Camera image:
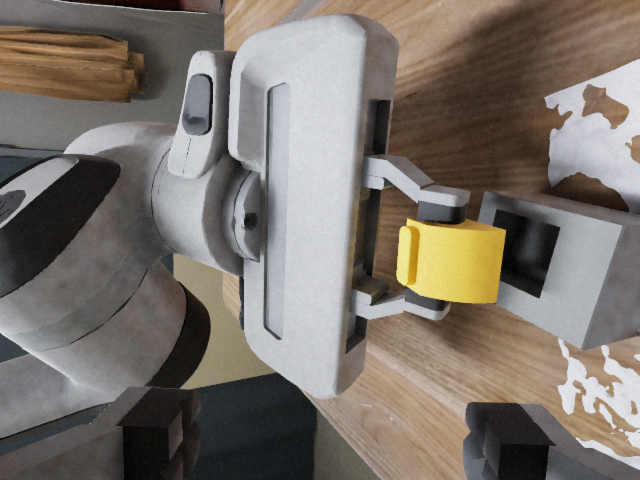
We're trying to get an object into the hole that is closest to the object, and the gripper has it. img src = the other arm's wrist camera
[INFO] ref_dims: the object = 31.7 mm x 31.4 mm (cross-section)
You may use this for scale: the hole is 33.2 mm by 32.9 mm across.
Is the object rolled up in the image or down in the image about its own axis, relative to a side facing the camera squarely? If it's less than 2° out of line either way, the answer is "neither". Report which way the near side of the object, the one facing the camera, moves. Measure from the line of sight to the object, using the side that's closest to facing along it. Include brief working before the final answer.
Across its leading end, its midline runs from (473, 290) to (481, 223)
Square to the camera, that would run from (480, 292) to (475, 222)
So it's rolled about 17° down in the image
Answer: down
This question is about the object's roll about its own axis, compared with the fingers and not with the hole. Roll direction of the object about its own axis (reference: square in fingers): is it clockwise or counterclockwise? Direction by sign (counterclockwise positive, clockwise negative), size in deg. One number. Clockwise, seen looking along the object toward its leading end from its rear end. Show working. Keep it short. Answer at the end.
Across its leading end, its midline runs from (473, 290) to (481, 223)
Square in the fingers, that would run from (471, 288) to (484, 223)
So it's rolled about 6° counterclockwise
Answer: 6
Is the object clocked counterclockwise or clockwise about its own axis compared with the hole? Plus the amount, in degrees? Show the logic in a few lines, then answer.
Across its leading end, its midline runs from (473, 290) to (481, 223)
Matched to the hole, that would run from (471, 288) to (483, 223)
So it's rolled about 5° counterclockwise
Answer: 5° counterclockwise
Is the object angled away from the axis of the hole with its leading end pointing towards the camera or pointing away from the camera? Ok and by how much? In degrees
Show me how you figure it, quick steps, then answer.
If it were straight, the object would be seen about 41° from end-on
It's seen about 53° from end-on
Its rear end leans 53 - 41 = 12° away from the camera, so its leading end points towards the camera
Answer: 12° towards
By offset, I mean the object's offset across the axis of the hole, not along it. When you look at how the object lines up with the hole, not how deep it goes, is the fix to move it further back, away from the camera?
No
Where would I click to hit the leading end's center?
(477, 257)
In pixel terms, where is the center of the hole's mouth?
(517, 251)
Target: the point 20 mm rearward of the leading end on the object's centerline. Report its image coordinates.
(439, 259)
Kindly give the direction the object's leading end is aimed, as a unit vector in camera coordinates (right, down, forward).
[0.96, -0.03, 0.27]
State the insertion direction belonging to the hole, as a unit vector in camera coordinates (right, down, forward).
[0.89, -0.03, 0.46]
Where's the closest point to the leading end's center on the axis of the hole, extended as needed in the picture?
(487, 253)
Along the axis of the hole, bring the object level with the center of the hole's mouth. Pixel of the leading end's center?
(507, 255)
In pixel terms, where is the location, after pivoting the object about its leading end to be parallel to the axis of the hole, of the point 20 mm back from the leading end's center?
(445, 259)
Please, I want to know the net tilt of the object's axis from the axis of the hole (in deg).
12
